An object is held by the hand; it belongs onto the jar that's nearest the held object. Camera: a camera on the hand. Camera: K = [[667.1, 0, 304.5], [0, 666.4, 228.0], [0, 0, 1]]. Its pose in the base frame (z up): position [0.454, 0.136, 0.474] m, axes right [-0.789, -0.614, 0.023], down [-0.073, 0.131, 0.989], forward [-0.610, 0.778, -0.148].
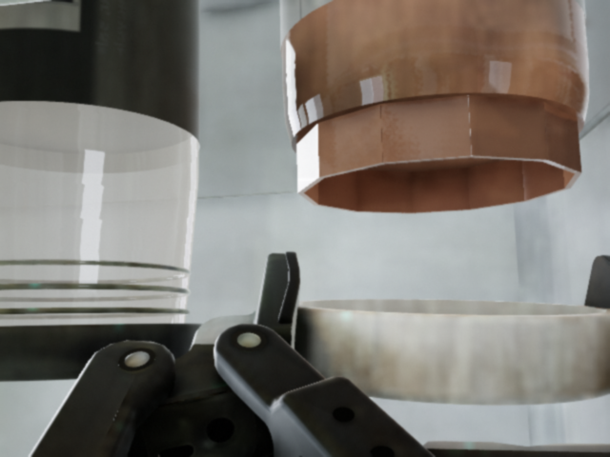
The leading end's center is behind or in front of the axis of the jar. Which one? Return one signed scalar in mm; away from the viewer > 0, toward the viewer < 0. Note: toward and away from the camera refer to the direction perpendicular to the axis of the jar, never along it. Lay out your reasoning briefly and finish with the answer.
Leading end at (445, 305), jar at (434, 190)
Gap along the axis ≈ 28.3 mm
Pushed straight on, it lands at (439, 186)
Its miss has a component of 4.0 px toward the viewer
Scale that way ≈ 0.82 px/mm
Offset = 4.0 / 0.82 = 4.9 mm
Answer: -4.9

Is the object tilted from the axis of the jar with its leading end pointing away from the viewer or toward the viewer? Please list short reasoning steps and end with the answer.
If it were straight, the object would be seen about 88° from end-on
It's seen about 93° from end-on
Its rear end leans 93 - 88 = 5° away from the viewer, so its leading end points toward the viewer
Answer: Toward

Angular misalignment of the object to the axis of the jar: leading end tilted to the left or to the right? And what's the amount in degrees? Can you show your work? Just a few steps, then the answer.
Leading end at (445, 305)
10 mm back along its center line: (445, 349)
If it were straight, that would be at (447, 349)
The difference has a component of 2.3 px to the left
At about 4.43 px/mm, that's 2.3 / 4.43 = 0.5 mm
Its rear end leans asin(0.5 / 10) = 3° that way, so its leading end points to the right
Answer: Right, 3°

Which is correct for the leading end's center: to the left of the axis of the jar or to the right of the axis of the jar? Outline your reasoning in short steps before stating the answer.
Leading end at (445, 305), jar at (434, 190)
Gap along the axis ≈ 28.3 mm
Pushed straight on, it lands at (439, 186)
Its miss has a component of 5.0 px to the right
Scale that way ≈ 4.21 px/mm
Offset = 5.0 / 4.21 = 1.2 mm
Answer: Right

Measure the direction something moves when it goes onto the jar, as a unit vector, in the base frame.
[0.00, 0.00, -1.00]

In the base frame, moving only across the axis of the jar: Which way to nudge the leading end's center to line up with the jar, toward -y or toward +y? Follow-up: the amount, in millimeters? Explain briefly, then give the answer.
Move to the right ≈ -1.2 mm, along [-0.65, -0.76, 0.00]
Move away from the viewer ≈ 4.9 mm, along [-0.76, 0.65, 0.00]
y: -1.2 × -0.76 + 4.9 × 0.65 = 4.1 mm
Answer: +y, 4.1 mm

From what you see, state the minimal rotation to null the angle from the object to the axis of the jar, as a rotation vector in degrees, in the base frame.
[5, 1, 0]

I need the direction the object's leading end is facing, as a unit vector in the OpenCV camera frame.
[0.01, -1.00, 0.06]

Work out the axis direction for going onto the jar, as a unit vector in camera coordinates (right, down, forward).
[-0.02, -0.99, 0.15]

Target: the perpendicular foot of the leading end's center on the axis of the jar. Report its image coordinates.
(440, 306)

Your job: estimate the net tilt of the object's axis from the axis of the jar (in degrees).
5°
